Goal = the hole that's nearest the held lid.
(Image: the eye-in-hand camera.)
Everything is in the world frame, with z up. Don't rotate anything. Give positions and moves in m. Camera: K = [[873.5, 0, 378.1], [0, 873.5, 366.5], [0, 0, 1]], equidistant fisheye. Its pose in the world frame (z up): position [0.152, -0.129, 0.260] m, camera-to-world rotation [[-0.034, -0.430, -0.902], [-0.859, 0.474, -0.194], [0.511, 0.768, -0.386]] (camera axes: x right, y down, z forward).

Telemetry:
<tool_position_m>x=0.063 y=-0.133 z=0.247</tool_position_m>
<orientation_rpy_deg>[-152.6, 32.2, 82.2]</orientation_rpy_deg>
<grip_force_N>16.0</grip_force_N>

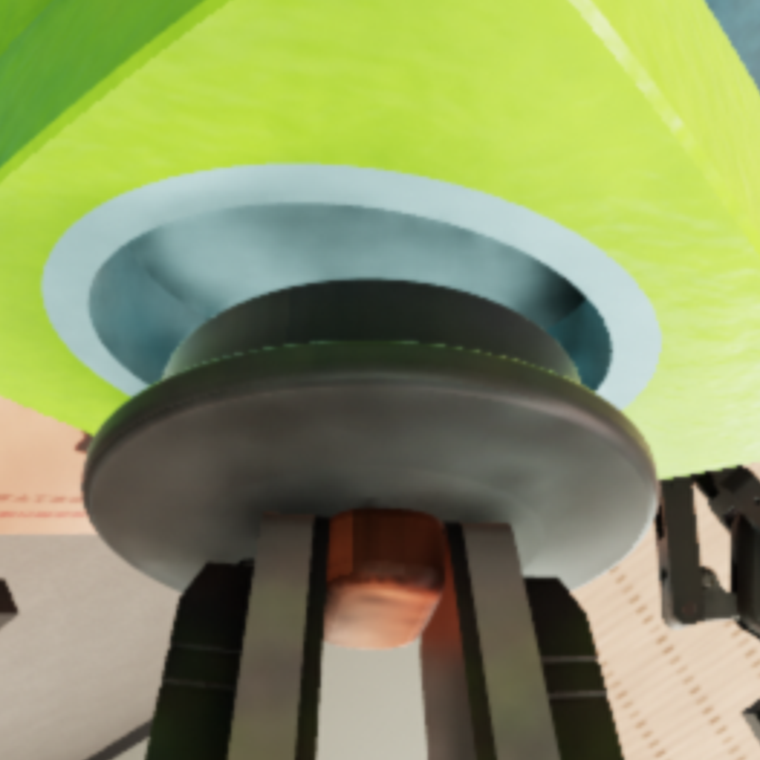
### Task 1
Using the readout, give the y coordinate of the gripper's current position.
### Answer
-0.133
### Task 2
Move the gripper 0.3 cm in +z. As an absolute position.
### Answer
x=0.063 y=-0.133 z=0.250
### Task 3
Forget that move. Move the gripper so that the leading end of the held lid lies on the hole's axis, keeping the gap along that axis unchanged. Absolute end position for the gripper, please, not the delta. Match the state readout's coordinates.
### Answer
x=0.063 y=-0.130 z=0.245
